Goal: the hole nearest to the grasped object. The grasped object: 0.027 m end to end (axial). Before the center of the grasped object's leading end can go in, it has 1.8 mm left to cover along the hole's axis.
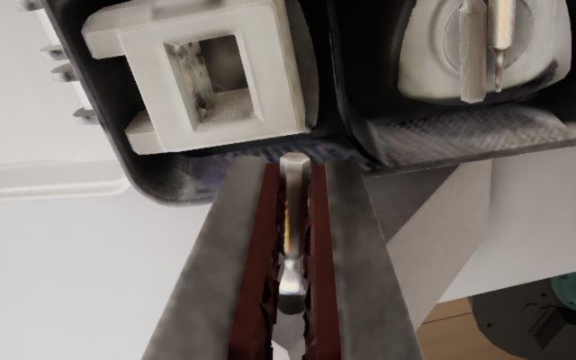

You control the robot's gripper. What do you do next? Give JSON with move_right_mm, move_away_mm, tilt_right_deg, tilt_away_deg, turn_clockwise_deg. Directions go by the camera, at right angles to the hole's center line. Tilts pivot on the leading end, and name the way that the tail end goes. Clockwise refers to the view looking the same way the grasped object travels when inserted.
{"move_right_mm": 0.0, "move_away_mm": -0.1, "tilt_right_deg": -13, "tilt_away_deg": -3, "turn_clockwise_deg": 0}

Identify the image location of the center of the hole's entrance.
(293, 301)

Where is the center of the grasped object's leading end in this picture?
(291, 293)

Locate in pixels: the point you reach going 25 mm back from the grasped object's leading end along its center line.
(294, 170)

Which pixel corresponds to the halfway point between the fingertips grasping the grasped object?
(294, 207)

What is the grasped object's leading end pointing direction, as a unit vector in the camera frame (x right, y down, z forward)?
[-0.02, 0.88, 0.47]

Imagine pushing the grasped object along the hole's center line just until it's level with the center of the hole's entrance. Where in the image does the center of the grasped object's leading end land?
(293, 300)

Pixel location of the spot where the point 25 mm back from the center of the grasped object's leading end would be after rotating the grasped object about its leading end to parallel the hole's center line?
(259, 181)
